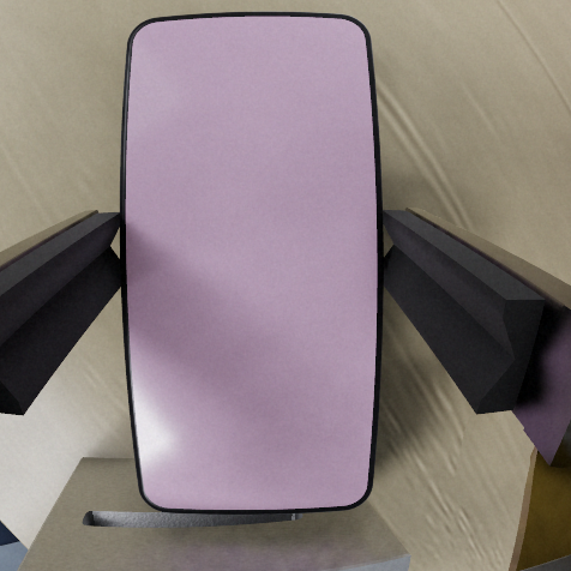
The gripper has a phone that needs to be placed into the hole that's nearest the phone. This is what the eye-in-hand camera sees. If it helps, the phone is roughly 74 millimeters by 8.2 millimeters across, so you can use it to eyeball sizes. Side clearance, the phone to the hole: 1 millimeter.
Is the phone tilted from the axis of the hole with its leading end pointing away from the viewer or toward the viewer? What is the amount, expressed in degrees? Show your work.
If it were straight, the phone would be seen about 58° from end-on
It's seen about 56° from end-on
Its rear end leans 58 - 56 = 2° toward the viewer, so its leading end points away from the viewer
=> away, 2°
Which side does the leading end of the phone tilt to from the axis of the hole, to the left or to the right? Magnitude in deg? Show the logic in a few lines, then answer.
Leading end at (255, 510)
50 mm back along its center line: (253, 361)
If it were straight, that would be at (254, 360)
The difference has a component of 1.8 px to the left
At about 3.48 px/mm, that's 1.8 / 3.48 = 0.5 mm
Its rear end leans asin(0.5 / 50) = 1° that way, so its leading end points to the right
=> right, 1°
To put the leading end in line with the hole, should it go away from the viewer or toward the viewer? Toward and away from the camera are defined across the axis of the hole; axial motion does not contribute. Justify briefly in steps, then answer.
Leading end at (255, 510), hole at (191, 519)
Gap along the axis ≈ 7.3 mm
Pushed straight in, it lands at (256, 528)
Its miss has a component of 11.3 px toward the viewer
Scale that way ≈ 1.59 px/mm
Offset = 11.3 / 1.59 = 7.1 mm
=> away
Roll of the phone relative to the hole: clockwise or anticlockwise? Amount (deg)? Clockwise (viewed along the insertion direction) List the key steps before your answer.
Across its leading end, its midline runs from (155, 507) to (357, 505)
Matched to the hole, that would run from (153, 515) to (353, 498)
So it's rolled about 8° clockwise
=> clockwise, 8°
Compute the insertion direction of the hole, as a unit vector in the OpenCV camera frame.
[0.01, 1.00, 0.06]
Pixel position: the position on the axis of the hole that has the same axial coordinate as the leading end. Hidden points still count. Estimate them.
(190, 501)
